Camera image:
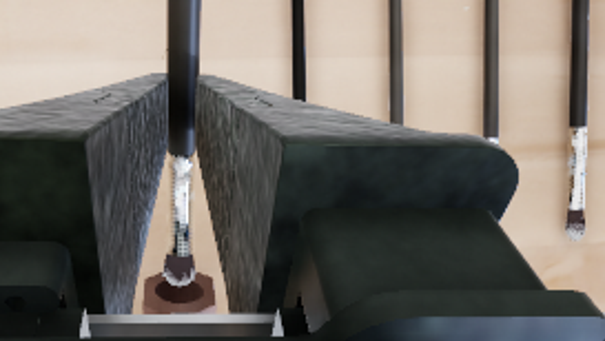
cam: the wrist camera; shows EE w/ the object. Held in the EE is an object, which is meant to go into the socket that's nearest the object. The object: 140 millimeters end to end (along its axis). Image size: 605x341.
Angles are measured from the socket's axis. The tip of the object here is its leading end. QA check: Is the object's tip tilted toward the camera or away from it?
The tip is tilted 9° away from the camera.
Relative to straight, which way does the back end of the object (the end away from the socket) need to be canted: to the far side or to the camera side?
Far side
